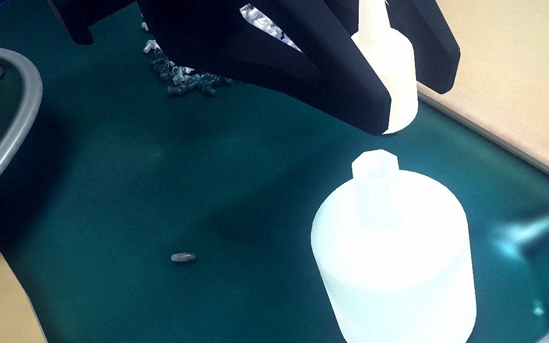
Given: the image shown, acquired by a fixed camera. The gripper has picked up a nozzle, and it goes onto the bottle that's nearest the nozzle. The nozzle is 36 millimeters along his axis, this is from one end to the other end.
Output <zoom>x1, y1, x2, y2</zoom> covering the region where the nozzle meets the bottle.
<zoom>240, 0, 540, 300</zoom>
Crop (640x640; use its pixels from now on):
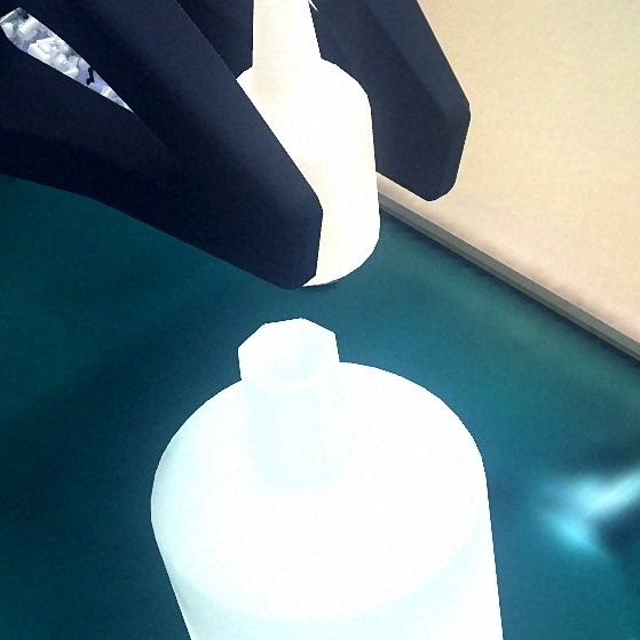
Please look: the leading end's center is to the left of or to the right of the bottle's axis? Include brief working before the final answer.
Leading end at (303, 229), bottle at (288, 354)
Gap along the axis ≈ 20.9 mm
Pushed straight on, it lands at (323, 355)
Its miss has a component of 34.7 px right
Scale that way ≈ 8.11 px/mm
Offset = 34.7 / 8.11 = 4.3 mm
Answer: Right
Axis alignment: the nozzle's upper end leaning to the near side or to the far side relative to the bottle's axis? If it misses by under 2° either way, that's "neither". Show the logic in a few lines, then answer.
Leading end at (303, 229)
30 mm back along its center line: (292, 26)
If it were straight, that would be at (268, 6)
The difference has a component of 21.7 px to the near side
At about 5.47 px/mm, that's 21.7 / 5.47 = 4.0 mm
Its upper end leans asin(4.0 / 30) = 8° that way, so its leading end points to the far side
Answer: Near side
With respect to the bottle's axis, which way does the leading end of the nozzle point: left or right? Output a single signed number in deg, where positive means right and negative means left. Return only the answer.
-4
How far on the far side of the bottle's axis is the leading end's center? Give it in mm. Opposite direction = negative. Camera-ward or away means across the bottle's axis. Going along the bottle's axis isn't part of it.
-1.3
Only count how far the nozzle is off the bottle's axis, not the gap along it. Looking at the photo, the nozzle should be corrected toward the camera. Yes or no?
No
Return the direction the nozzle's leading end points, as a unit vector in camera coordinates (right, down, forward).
[0.16, 0.60, 0.78]
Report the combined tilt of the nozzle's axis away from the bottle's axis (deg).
8°
